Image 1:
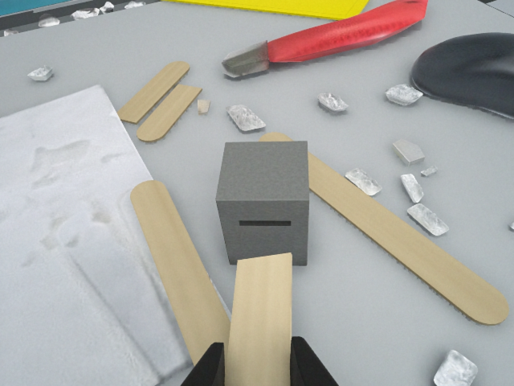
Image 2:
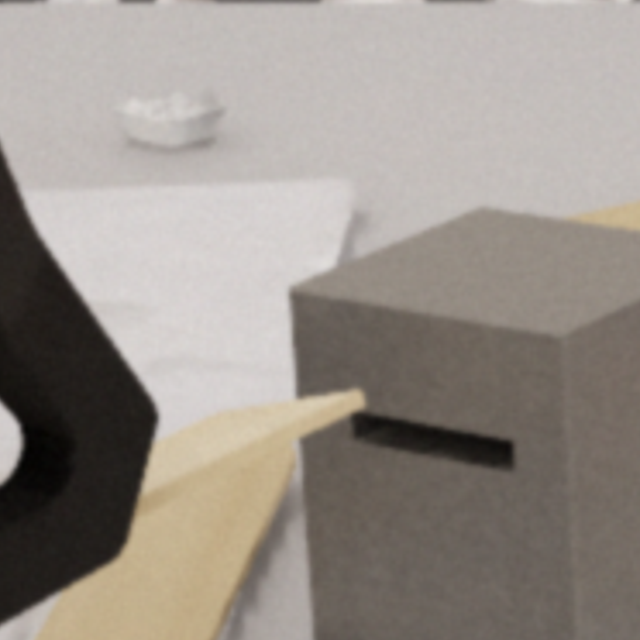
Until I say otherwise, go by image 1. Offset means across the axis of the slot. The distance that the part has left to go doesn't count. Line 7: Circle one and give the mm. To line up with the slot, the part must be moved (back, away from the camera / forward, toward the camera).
Back, away from the camera, 10.8 mm

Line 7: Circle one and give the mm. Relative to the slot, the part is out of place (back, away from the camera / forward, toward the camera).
Forward, toward the camera, 10.8 mm

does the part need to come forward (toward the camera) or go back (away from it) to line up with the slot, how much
back, 10.8 mm

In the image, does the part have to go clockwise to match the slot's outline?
Yes.

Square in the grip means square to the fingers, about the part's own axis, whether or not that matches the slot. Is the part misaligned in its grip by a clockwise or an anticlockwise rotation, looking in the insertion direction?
Anticlockwise

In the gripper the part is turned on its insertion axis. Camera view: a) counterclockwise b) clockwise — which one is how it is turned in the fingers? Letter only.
a
